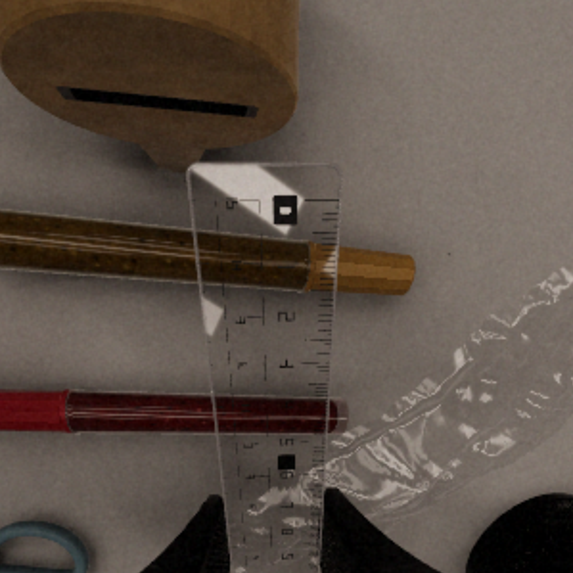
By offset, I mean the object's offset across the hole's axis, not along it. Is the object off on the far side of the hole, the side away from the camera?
No
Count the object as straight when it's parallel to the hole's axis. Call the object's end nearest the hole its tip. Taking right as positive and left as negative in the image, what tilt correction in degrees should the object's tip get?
2°
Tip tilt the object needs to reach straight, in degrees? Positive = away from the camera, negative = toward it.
+5°
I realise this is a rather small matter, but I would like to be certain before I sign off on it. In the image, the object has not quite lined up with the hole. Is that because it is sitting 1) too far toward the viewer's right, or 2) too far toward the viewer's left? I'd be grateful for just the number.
1
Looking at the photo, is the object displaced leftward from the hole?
No
